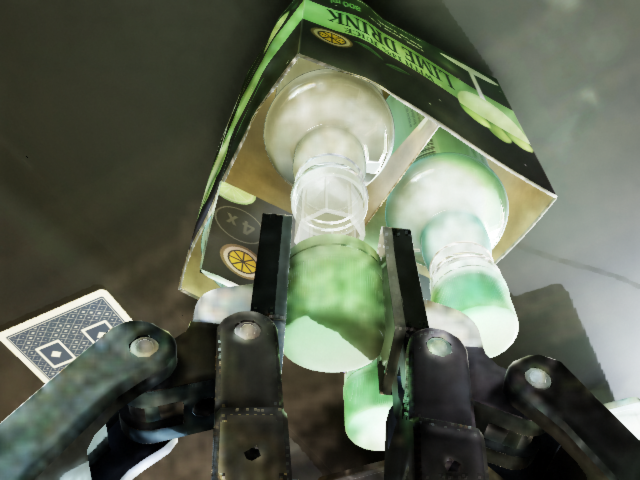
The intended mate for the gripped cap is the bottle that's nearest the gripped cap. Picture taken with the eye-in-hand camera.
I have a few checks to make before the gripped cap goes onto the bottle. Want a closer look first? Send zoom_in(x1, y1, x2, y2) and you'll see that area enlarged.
zoom_in(200, 110, 470, 380)
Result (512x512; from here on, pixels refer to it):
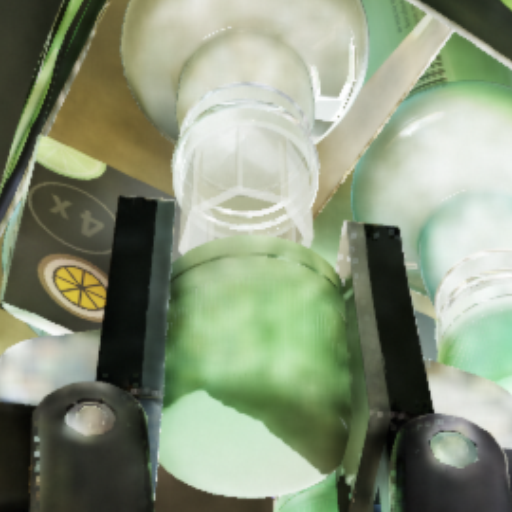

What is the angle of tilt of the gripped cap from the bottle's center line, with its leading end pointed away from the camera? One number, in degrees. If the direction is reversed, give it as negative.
-10

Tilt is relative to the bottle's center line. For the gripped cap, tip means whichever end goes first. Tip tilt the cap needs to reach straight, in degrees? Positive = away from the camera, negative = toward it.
+10°

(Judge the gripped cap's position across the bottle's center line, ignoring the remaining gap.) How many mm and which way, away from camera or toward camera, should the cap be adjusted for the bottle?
9.1 mm away from the camera.

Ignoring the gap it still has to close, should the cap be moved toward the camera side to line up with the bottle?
No

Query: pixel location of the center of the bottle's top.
(245, 243)

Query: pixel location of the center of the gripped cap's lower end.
(251, 301)

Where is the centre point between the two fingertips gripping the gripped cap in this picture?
(250, 268)

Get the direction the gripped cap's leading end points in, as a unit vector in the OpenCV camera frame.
[0.02, -0.71, 0.71]

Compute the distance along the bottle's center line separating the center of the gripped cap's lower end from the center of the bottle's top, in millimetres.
26.8

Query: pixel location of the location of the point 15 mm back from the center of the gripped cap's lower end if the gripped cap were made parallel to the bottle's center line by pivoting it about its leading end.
(251, 375)

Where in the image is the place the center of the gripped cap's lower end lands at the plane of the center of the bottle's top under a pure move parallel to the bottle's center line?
(250, 192)

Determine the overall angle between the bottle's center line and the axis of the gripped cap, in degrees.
10
